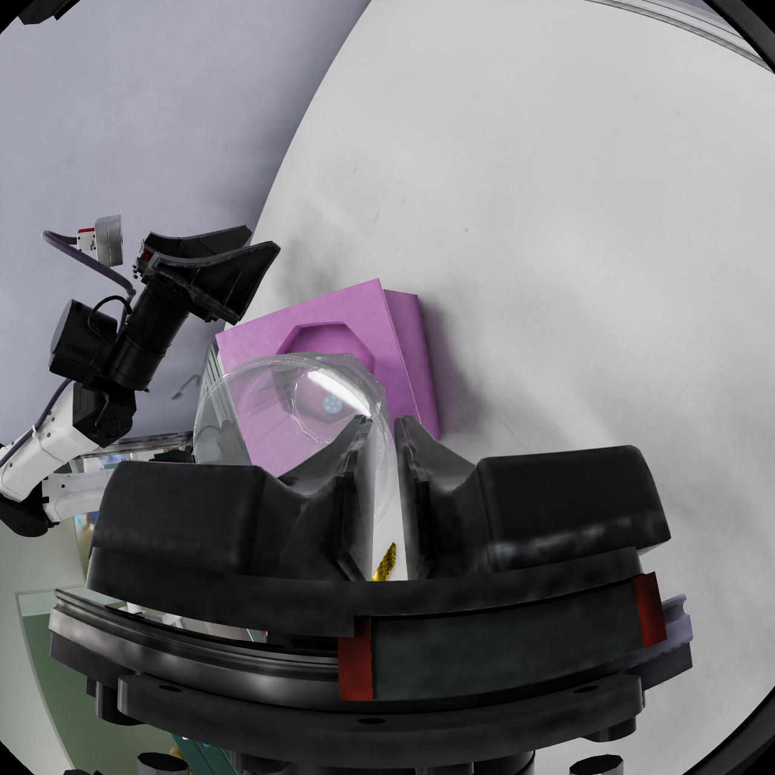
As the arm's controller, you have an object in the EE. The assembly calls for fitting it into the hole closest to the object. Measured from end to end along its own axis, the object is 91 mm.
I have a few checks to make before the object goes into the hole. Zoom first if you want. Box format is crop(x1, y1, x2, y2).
crop(230, 300, 470, 540)
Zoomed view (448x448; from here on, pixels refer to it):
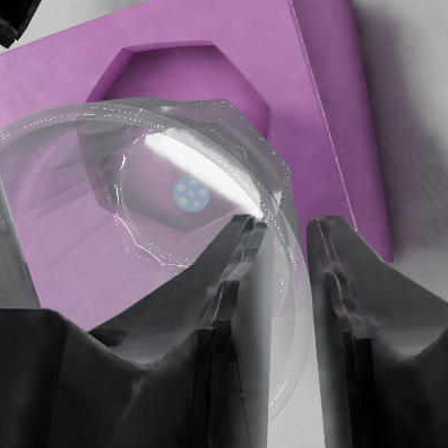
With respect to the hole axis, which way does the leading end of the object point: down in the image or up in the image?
Up
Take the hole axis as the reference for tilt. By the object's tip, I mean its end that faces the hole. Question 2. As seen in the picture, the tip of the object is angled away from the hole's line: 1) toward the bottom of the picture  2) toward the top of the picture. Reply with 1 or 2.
2
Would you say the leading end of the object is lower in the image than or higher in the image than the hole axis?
Lower
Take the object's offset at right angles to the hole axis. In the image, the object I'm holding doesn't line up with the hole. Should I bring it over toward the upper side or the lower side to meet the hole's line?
upper
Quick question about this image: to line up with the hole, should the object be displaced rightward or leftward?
It should be displaced leftward.
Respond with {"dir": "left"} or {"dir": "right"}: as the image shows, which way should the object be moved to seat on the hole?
{"dir": "left"}
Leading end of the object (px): (192, 192)
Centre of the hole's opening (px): (170, 137)
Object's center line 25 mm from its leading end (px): (175, 215)
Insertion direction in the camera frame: [0.06, -0.07, 1.00]
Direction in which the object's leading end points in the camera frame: [0.06, -0.23, 0.97]
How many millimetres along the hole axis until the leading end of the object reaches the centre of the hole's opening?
Can't tell exactly when looking along the axis: probably 0 to 14 mm. A side view would help.
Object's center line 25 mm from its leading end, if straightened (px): (174, 202)
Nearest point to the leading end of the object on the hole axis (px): (166, 138)
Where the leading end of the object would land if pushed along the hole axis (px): (196, 190)
